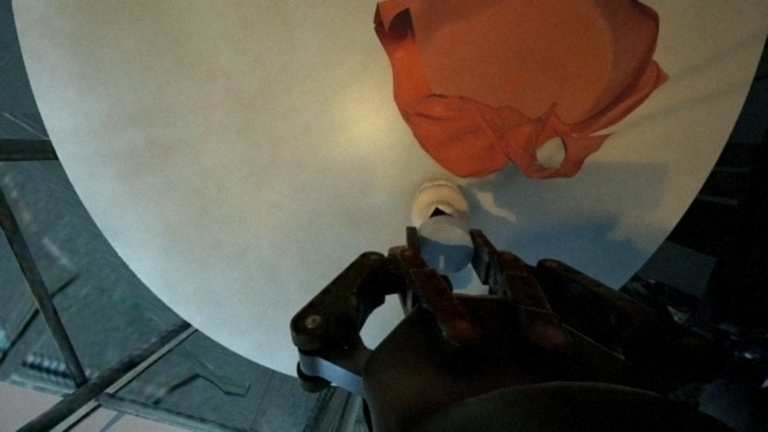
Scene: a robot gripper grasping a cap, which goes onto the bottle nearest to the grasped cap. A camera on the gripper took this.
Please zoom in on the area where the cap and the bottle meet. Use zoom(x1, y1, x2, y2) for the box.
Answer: zoom(390, 190, 500, 300)
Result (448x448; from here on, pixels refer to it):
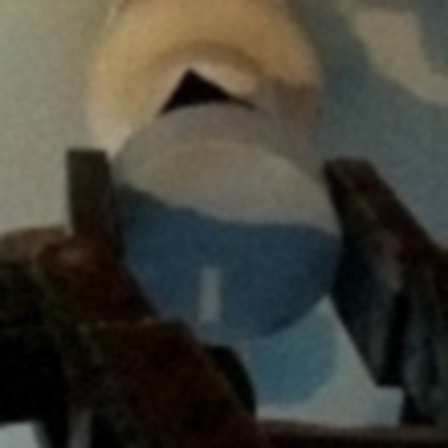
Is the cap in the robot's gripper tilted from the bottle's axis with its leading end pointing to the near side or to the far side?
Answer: near side
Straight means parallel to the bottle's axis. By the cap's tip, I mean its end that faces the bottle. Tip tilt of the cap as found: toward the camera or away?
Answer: As found, the tip is tilted 8° toward the camera.
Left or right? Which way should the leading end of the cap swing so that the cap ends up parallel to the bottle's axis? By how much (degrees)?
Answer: 1 degree right
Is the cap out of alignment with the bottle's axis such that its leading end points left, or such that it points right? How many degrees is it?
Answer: 1 degree left
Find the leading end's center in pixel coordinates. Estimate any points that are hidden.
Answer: (211, 203)
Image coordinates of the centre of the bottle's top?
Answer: (204, 134)
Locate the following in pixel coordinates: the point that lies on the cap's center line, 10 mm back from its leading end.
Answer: (215, 232)
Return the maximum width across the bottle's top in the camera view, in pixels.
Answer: 150
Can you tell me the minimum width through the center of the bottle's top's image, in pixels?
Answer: 138
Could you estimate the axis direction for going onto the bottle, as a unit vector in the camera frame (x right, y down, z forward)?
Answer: [0.20, -0.28, 0.94]
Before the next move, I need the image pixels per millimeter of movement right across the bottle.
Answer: 4.8
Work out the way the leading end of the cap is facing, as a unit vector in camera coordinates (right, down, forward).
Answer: [0.16, -0.41, 0.90]
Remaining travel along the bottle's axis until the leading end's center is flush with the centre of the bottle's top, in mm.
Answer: Unclear from this far: roughly 20 to 42 mm. A closer look would help.
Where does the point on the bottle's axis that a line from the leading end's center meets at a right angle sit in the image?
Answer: (209, 190)
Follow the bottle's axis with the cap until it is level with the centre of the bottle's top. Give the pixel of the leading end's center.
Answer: (206, 144)
